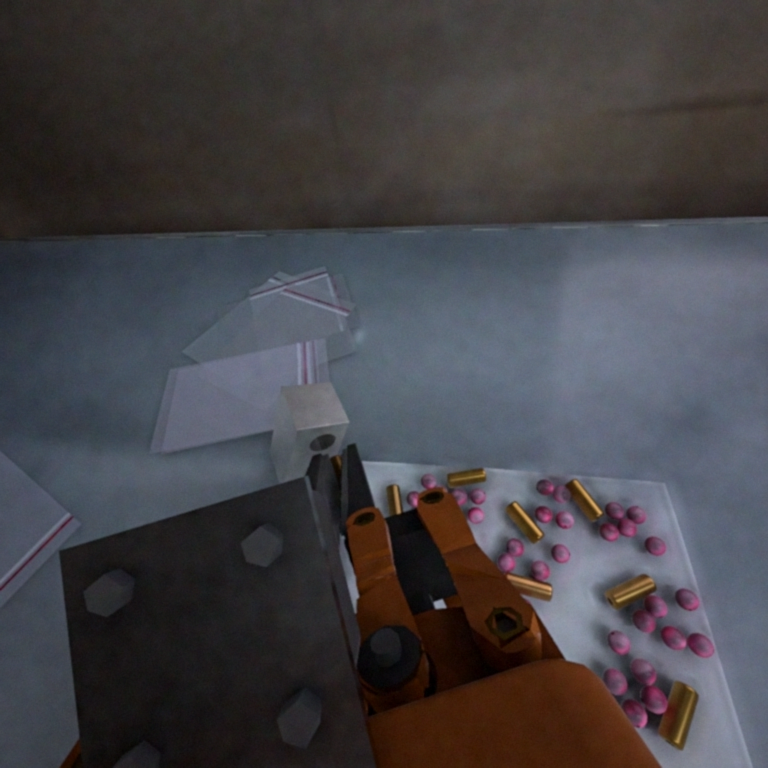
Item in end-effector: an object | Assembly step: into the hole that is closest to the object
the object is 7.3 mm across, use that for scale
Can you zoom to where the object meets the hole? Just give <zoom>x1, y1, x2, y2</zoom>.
<zoom>290, 430, 390, 530</zoom>
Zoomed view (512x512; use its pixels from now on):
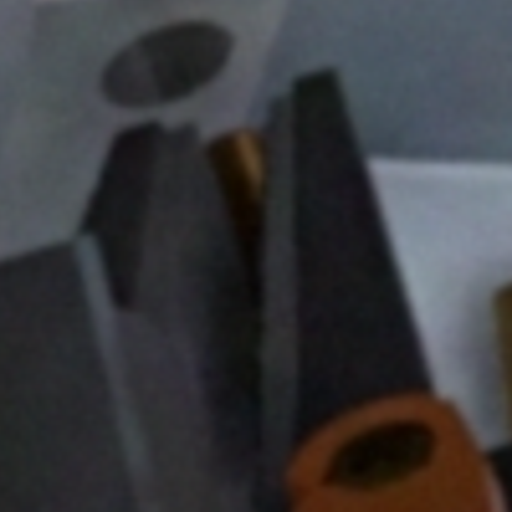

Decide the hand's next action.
Move the object 2 mm to the left and 8 mm toward the viewer. Then slide it straight in.
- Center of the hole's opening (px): [167, 65]
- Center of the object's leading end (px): [226, 146]
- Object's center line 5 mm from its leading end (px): [244, 190]
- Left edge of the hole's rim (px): [100, 93]
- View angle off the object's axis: 61°
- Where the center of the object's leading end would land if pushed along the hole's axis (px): [206, 96]
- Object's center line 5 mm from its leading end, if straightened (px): [244, 190]
